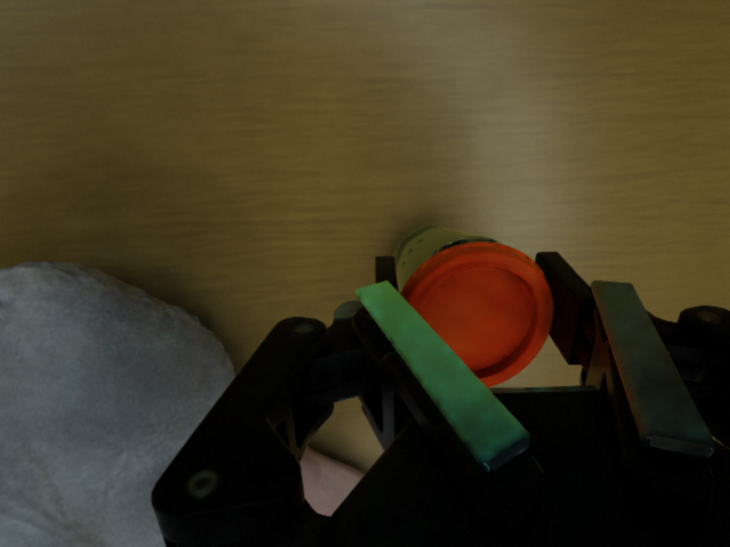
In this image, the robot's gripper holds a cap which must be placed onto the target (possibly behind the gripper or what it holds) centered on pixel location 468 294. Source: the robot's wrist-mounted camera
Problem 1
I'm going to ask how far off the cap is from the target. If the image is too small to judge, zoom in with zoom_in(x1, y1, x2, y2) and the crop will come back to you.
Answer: zoom_in(290, 190, 610, 510)
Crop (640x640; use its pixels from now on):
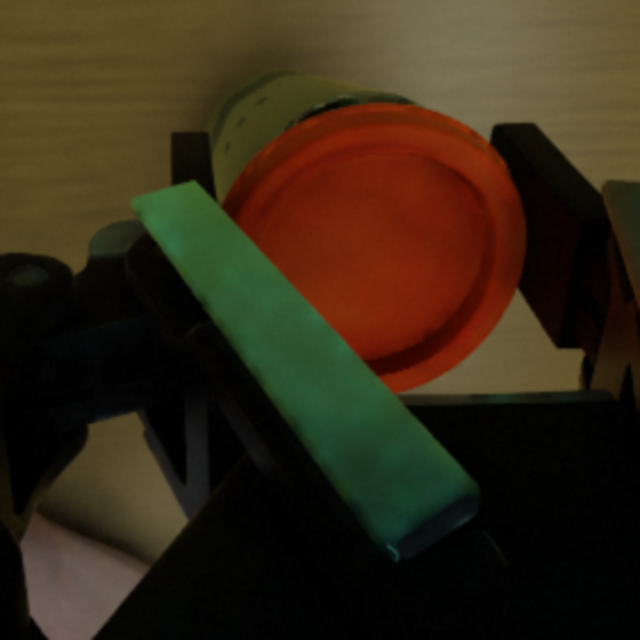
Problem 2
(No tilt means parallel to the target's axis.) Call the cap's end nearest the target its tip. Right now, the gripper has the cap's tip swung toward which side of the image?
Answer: Right
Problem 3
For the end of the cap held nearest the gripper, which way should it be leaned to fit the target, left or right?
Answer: right
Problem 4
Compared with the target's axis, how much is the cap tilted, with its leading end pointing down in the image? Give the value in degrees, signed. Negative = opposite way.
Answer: -7
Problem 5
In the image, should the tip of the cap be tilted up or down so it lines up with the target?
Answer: down
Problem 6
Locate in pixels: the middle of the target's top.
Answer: [356, 209]
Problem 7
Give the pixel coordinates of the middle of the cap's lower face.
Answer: [364, 249]
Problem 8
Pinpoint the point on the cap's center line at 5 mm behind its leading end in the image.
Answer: [371, 263]
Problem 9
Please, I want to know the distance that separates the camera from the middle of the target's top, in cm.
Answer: 18.4 cm
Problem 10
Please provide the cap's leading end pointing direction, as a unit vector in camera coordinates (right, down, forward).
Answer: [-0.02, -0.37, 0.93]
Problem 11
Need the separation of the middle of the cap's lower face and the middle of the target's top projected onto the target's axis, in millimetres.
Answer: 22.9 mm
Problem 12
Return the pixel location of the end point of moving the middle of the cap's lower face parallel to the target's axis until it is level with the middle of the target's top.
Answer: [325, 210]
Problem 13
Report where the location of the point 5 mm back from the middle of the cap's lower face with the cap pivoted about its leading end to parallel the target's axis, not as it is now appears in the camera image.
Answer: [374, 260]
